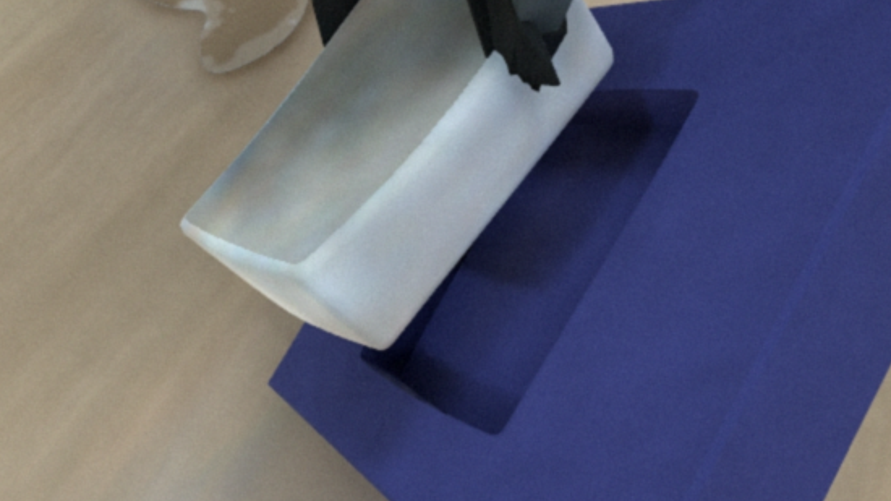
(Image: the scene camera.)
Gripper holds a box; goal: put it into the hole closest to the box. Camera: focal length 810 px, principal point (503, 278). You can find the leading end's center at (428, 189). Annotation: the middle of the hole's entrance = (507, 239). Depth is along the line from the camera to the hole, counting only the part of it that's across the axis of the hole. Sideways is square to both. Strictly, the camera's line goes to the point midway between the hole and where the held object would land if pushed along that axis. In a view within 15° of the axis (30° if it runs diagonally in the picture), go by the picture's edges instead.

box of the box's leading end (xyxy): [265, 58, 622, 370]
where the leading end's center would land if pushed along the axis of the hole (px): (486, 232)
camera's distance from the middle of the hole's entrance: 14.7 cm
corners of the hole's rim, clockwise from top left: (513, 88), (703, 89), (498, 456), (354, 357)
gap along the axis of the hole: 15.1 mm
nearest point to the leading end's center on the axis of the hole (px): (448, 195)
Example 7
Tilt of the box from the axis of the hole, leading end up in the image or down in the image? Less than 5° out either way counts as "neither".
down
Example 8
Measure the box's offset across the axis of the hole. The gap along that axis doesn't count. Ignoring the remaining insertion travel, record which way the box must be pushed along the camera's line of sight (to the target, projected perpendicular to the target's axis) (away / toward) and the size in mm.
Toward, 7.4 mm
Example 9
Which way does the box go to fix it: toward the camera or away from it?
Toward the camera, 7.4 mm.
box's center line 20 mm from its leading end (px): (351, 109)
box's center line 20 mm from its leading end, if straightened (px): (339, 123)
